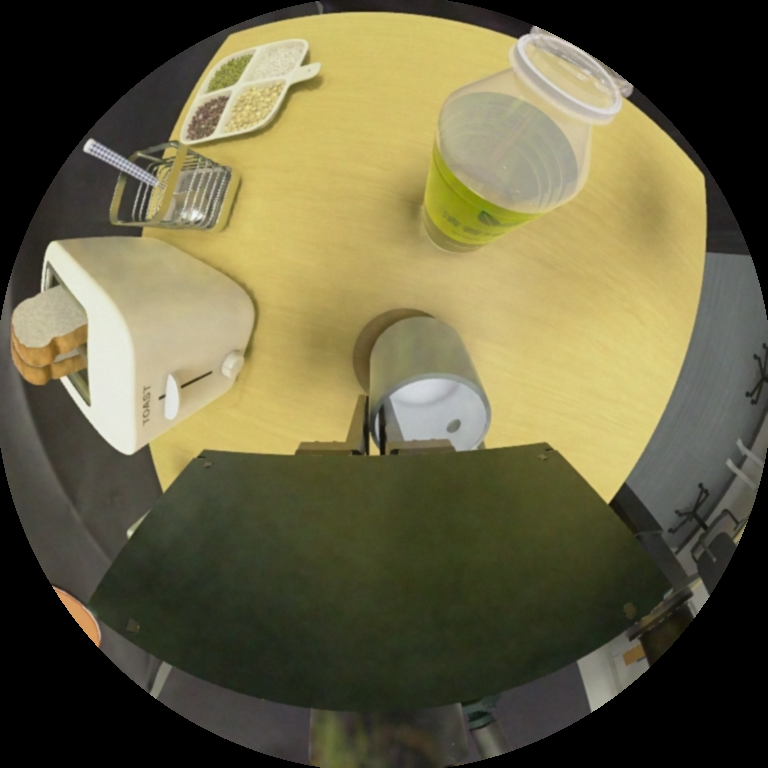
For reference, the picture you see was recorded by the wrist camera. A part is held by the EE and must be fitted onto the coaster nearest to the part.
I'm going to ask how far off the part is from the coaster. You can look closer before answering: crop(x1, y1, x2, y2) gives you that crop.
crop(290, 250, 530, 490)
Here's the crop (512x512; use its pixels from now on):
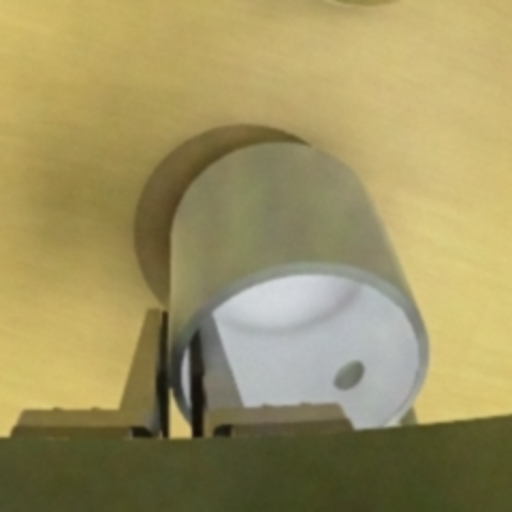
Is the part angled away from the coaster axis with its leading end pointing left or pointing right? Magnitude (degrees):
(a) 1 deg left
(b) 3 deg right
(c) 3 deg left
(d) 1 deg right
c
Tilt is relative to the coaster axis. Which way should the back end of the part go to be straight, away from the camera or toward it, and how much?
Toward the camera, 11 degrees.
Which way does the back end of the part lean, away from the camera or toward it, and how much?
Away from the camera, 11 degrees.
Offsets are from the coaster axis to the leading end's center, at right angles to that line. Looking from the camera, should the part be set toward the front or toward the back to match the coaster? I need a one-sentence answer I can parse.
It should be set toward the back.
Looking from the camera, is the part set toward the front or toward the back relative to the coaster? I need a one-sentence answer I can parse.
It is set toward the front.
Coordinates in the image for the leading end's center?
[276, 241]
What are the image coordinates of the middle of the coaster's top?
[245, 238]
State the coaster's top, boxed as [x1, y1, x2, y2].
[133, 124, 358, 341]
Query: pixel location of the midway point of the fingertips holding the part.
[179, 343]
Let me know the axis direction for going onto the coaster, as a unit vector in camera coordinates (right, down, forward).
[0.09, -0.34, 0.94]
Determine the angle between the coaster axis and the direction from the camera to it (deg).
15 deg
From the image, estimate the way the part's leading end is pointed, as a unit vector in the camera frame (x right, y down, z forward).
[0.03, -0.52, 0.85]
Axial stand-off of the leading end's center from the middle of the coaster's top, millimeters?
Can't tell exactly at this size: about 2 to 28 mm. A closer look would help.
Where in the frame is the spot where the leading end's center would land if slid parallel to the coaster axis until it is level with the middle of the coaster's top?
[275, 234]
